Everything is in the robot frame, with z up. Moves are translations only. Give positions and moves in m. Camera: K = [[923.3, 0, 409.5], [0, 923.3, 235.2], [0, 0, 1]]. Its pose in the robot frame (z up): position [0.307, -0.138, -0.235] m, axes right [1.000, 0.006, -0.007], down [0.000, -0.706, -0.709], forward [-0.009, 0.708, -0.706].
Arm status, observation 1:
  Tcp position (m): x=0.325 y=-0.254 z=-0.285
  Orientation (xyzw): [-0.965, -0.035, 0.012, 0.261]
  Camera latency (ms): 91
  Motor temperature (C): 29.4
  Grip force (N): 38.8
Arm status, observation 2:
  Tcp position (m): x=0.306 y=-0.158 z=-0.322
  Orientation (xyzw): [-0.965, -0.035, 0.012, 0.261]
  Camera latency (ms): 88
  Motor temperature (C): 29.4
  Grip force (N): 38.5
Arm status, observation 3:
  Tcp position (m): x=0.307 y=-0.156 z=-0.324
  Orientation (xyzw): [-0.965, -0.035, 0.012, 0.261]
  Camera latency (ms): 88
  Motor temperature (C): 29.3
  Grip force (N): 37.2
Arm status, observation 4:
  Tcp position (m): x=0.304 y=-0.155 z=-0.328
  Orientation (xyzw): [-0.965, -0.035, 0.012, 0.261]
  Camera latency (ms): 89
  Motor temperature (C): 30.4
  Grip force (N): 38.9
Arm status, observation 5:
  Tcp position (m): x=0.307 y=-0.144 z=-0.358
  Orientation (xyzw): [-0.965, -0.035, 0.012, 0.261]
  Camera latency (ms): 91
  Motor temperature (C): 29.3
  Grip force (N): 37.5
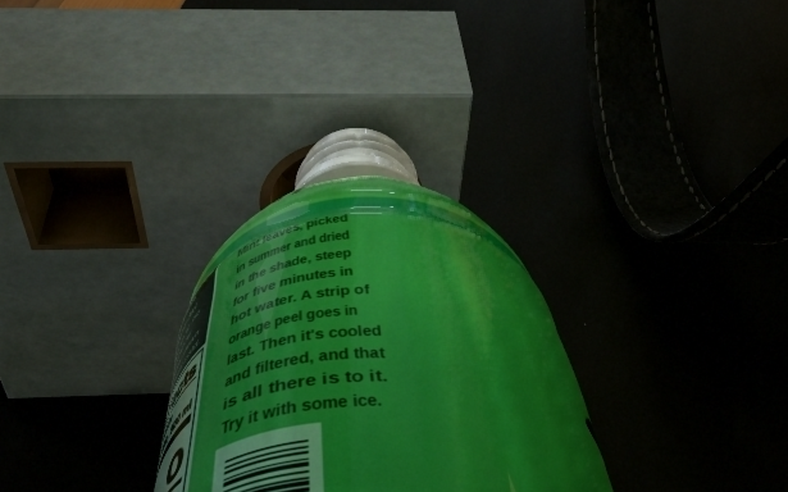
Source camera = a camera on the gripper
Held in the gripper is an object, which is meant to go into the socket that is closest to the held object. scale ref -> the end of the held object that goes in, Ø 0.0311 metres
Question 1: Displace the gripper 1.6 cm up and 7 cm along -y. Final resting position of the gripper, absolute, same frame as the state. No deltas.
x=0.307 y=-0.214 z=-0.342
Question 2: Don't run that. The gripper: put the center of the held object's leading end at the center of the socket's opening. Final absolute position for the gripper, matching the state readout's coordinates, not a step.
x=0.302 y=-0.137 z=-0.374
